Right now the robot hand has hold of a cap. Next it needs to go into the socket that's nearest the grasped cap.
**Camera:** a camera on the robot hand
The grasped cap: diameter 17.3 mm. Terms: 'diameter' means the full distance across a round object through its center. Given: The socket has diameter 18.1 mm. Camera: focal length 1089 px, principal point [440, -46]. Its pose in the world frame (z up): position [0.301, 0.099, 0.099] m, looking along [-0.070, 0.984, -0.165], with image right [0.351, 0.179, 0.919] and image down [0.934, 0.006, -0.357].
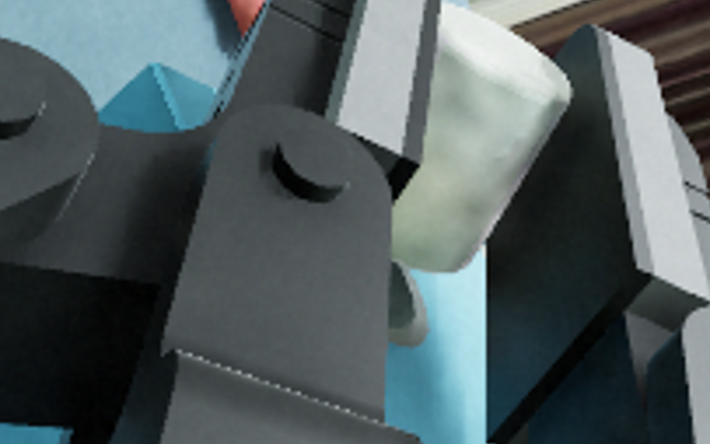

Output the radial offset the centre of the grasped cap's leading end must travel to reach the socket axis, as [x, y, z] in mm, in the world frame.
[-0.2, 0.5, -0.1]
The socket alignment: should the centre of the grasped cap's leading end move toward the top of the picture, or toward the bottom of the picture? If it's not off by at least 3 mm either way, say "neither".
neither
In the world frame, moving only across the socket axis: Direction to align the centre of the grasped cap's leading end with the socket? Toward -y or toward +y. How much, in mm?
+y, 0.5 mm
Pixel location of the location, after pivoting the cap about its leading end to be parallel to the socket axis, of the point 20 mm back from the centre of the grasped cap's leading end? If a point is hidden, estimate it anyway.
[540, 94]
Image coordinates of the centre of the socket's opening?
[354, 253]
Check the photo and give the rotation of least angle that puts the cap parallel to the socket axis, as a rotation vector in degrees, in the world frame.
[-6, 17, -2]
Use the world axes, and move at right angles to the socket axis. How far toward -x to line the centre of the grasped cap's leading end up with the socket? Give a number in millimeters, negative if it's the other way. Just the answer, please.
0.2
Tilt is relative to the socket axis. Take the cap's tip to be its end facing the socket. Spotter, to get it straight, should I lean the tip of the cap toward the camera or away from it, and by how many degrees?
Toward the camera, 7°
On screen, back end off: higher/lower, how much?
Higher, 17°
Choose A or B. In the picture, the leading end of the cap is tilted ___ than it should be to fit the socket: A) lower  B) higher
A
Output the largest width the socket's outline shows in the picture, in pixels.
179 px
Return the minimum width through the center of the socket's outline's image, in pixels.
65 px
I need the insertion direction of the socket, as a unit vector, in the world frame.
[0.36, 0.00, -0.93]
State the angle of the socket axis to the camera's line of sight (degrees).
69 degrees
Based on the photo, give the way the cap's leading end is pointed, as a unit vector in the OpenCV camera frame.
[-0.48, 0.85, 0.19]
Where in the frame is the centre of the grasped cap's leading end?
[394, 222]
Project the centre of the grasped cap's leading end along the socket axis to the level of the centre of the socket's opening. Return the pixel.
[354, 256]
